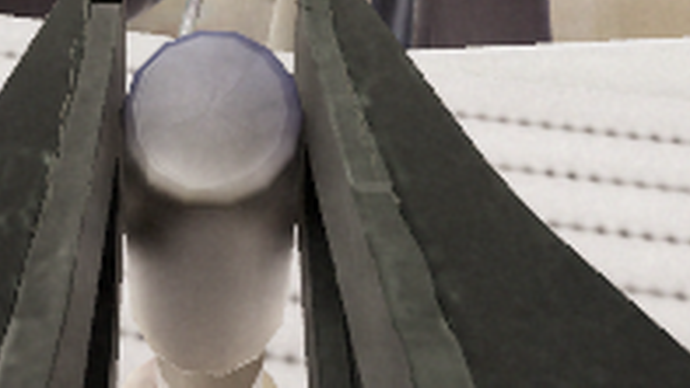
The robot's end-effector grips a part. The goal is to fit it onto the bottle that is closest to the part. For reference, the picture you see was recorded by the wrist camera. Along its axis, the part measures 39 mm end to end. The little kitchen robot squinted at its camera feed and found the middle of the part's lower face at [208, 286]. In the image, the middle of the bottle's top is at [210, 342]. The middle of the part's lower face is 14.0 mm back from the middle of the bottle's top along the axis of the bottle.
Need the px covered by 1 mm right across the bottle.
9.4
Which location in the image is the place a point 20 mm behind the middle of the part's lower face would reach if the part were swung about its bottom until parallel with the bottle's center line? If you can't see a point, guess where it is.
[208, 192]
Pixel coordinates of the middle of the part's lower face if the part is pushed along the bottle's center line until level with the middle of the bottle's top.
[208, 340]
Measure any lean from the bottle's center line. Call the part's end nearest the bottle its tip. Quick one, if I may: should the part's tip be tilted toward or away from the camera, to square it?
Toward
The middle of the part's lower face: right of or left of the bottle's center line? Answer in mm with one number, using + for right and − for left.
-0.2
